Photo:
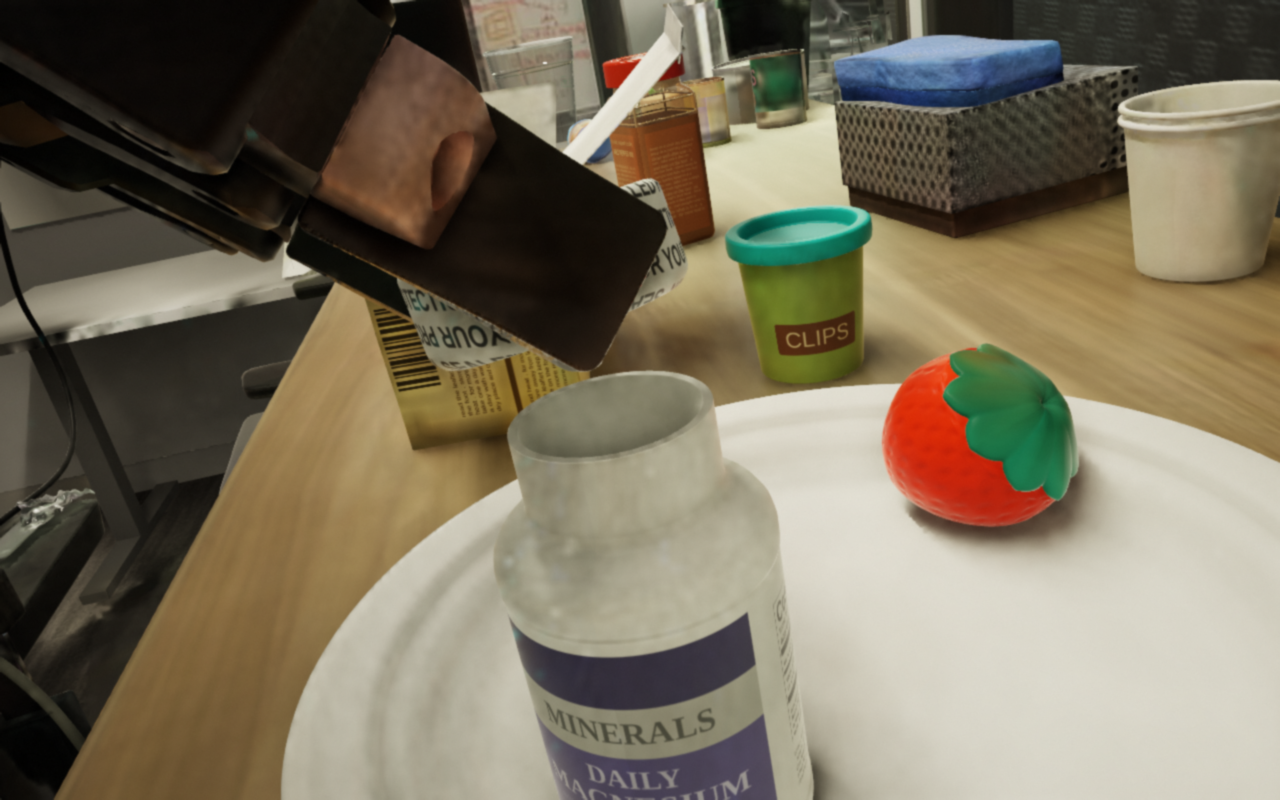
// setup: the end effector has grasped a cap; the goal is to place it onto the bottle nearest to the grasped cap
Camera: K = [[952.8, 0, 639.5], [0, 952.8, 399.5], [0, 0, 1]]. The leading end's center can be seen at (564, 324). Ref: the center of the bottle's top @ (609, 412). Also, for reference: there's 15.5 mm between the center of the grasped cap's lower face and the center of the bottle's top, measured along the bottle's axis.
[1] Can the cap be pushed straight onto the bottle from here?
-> Not yet. Tilt the cap's top 9 degrees to the right and 12 degrees nearer to the camera, pivoting on its leading end. Move the cap 3.8 mm to the right and 1.2 mm further from the camera. Then guide it straight on.
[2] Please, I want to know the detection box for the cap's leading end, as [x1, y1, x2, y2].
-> [438, 277, 690, 375]
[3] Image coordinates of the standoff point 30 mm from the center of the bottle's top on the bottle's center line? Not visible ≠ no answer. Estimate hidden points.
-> (569, 220)
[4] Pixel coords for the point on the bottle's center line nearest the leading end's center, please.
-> (589, 316)
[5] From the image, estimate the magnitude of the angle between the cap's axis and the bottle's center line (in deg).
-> 15
